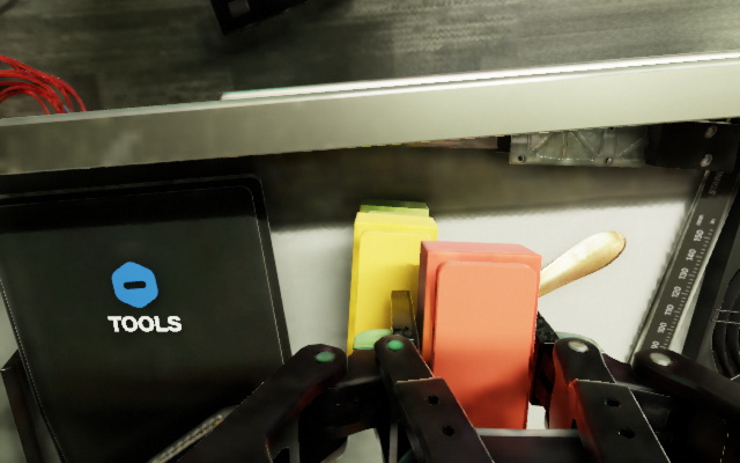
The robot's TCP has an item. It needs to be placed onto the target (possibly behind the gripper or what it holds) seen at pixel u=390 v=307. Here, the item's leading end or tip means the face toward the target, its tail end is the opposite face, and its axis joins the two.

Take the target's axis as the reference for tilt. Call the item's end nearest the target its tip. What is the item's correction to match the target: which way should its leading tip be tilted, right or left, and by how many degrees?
Right, 2 degrees
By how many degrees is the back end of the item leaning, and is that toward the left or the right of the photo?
2°, toward the right.
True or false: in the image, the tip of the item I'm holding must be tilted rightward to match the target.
True
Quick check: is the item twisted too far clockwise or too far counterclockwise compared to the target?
counterclockwise
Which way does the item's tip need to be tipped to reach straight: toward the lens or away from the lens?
Toward the lens, by 5°.
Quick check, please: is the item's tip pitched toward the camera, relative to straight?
No
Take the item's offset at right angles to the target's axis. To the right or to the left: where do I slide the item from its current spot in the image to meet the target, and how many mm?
To the left, 23.5 mm
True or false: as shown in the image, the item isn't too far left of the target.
True
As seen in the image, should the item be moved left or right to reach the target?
Left
